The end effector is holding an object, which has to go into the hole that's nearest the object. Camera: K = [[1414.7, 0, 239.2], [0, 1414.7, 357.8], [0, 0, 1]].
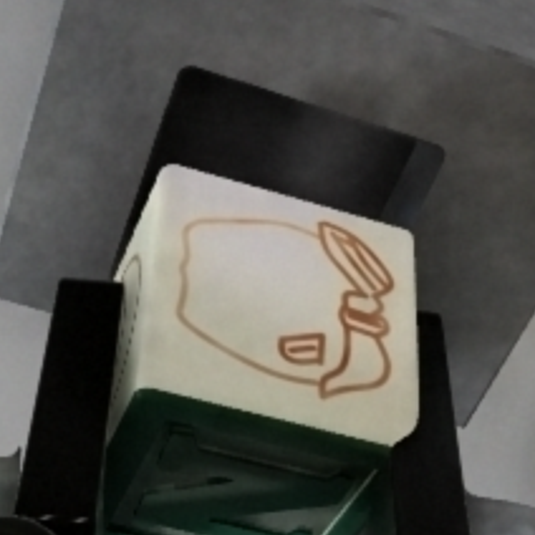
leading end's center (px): (248, 276)
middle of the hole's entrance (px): (270, 218)
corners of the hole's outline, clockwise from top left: (181, 62), (451, 147), (347, 353), (105, 284)
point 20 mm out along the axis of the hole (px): (265, 327)
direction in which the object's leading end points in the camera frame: [0.05, -0.80, 0.60]
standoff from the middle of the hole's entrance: 5.1 mm
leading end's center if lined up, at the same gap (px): (269, 244)
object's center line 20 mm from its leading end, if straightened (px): (240, 391)
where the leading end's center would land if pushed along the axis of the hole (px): (250, 250)
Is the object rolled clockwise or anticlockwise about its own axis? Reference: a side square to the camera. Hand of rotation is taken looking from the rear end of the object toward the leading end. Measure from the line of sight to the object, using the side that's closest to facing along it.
clockwise
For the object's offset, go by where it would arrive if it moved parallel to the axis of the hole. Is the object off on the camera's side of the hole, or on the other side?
the other side
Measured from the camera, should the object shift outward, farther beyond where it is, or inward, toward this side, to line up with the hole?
Inward
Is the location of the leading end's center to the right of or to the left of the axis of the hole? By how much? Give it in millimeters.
2.2 mm left
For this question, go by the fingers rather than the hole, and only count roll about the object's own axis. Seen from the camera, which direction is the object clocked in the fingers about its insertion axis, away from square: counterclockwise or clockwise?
clockwise
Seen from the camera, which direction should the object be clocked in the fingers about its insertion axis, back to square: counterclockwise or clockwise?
counterclockwise
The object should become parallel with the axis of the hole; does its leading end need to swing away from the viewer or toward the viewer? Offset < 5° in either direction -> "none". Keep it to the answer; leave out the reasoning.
away
